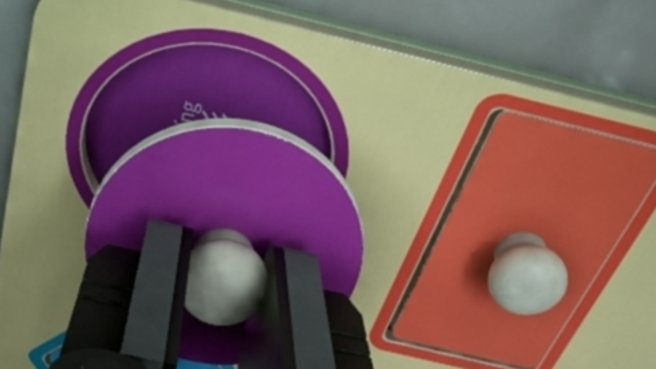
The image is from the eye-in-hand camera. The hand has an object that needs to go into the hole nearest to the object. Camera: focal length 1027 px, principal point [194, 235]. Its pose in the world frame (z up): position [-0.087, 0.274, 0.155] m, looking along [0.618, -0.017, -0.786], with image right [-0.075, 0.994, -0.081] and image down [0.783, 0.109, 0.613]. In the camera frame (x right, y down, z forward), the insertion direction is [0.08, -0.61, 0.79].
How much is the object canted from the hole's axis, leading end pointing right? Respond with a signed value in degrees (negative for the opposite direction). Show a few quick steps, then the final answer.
Leading end at [223, 243]
10 mm back along its center line: [222, 278]
If it were straight, that would be at [219, 285]
The difference has a component of 2.3 px right
At about 6.84 px/mm, that's 2.3 / 6.84 = 0.3 mm
Its rear end leans asin(0.3 / 10) = 2° that way, so its leading end points left
Final answer: -2
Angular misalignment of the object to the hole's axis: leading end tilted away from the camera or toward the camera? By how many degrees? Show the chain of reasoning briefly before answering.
Leading end at [223, 243]
10 mm back along its center line: [222, 278]
If it were straight, that would be at [219, 285]
The difference has a component of 6.7 px toward the camera
At about 5.2 px/mm, that's 6.7 / 5.2 = 1.3 mm
Its rear end leans asin(1.3 / 10) = 7° that way, so its leading end points away from the camera
Final answer: Away, 7 deg
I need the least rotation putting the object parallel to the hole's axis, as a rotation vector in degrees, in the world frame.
[2, 7, 0]
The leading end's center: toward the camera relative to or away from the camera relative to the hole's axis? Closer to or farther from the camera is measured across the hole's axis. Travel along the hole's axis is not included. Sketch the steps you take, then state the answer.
Leading end at [223, 243], hole at [205, 157]
Gap along the axis ≈ 24.0 mm
Pushed straight in, it lands at [231, 157]
Its miss has a component of 3.2 px toward the camera
Scale that way ≈ 4.83 px/mm
Offset = 3.2 / 4.83 = 0.7 mm
Final answer: Toward
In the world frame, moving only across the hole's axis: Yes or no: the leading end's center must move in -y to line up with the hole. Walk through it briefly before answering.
Move right ≈ -4.4 mm, along [0.00, 1.00, 0.00]
Move away from the camera ≈ 0.7 mm, along [1.00, 0.00, 0.00]
y: -4.4 × 1.0 + 0.7 × 0.0 = -4.4 mm
Final answer: Yes
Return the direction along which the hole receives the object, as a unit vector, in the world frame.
[0.00, 0.00, -1.00]
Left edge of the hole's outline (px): [81, 143]
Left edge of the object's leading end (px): [86, 230]
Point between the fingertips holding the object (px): [216, 314]
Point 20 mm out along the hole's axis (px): [196, 227]
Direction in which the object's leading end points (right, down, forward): [0.04, -0.51, 0.86]
